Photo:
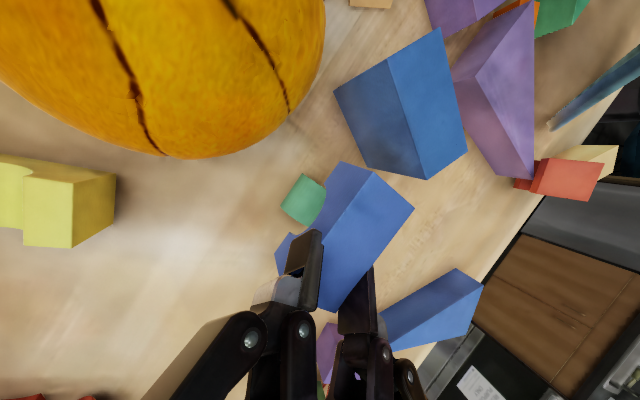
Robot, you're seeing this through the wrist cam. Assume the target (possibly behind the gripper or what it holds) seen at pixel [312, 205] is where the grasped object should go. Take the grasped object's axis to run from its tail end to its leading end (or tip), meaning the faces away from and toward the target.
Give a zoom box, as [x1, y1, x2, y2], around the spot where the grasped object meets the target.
[250, 120, 410, 280]
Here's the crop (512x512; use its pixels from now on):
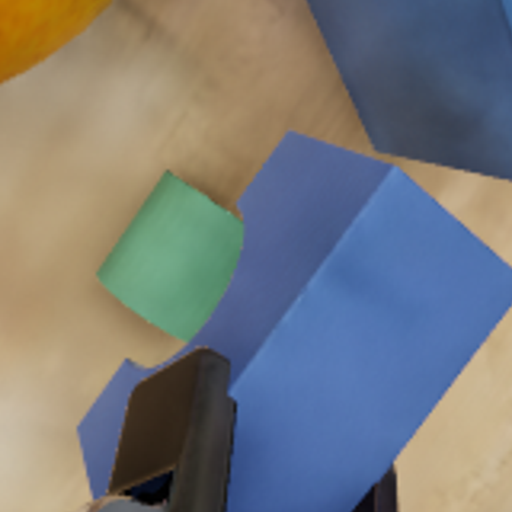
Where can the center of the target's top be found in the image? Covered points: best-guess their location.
(200, 274)
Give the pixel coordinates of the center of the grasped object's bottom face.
(245, 321)
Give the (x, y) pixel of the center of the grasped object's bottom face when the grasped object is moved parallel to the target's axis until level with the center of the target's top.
(200, 275)
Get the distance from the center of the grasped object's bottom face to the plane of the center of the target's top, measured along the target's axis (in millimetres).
34.4
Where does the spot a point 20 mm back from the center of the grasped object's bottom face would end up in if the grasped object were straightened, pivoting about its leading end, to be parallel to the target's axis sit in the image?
(281, 359)
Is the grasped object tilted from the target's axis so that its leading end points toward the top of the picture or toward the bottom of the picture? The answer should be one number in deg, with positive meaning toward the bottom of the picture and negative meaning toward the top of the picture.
-3
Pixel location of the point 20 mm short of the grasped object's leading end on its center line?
(283, 364)
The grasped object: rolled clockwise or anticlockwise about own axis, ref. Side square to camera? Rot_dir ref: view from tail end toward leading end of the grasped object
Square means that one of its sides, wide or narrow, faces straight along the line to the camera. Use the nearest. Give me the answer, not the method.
anticlockwise
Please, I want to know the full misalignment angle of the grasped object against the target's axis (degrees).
4
